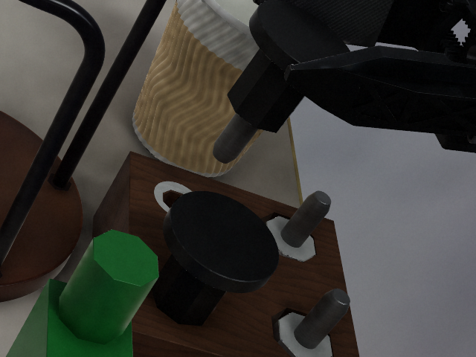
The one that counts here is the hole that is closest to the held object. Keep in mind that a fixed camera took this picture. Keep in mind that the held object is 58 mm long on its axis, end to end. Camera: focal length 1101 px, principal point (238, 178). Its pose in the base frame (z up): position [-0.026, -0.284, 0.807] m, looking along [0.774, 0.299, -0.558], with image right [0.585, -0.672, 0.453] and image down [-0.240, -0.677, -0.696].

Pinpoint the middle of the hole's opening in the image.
(178, 200)
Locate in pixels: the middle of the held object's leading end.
(220, 156)
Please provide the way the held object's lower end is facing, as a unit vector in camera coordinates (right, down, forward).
[-0.52, 0.68, 0.51]
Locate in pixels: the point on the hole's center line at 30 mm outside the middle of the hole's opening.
(212, 143)
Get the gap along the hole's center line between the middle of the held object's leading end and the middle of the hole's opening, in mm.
27.3
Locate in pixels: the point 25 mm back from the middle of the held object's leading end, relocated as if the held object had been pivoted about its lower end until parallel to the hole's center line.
(252, 106)
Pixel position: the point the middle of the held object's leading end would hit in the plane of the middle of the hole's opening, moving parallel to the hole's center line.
(188, 207)
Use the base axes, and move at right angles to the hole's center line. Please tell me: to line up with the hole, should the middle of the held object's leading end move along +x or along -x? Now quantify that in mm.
1.6 mm -x
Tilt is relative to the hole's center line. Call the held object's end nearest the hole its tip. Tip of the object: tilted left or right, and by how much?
Left by 4°
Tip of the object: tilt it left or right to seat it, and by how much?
Right by 4°
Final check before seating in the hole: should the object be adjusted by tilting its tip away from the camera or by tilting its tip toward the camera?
It should be adjusted by tilting its tip 3° away from the camera.
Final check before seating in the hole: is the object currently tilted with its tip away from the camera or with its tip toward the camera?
It is tilted with its tip 3° toward the camera.
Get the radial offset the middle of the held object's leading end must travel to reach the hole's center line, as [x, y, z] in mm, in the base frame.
[-1.6, 4.7, 0.0]
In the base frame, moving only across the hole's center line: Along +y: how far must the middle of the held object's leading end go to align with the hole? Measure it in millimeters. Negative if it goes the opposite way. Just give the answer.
4.7
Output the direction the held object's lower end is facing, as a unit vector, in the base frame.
[-0.07, 0.04, -1.00]
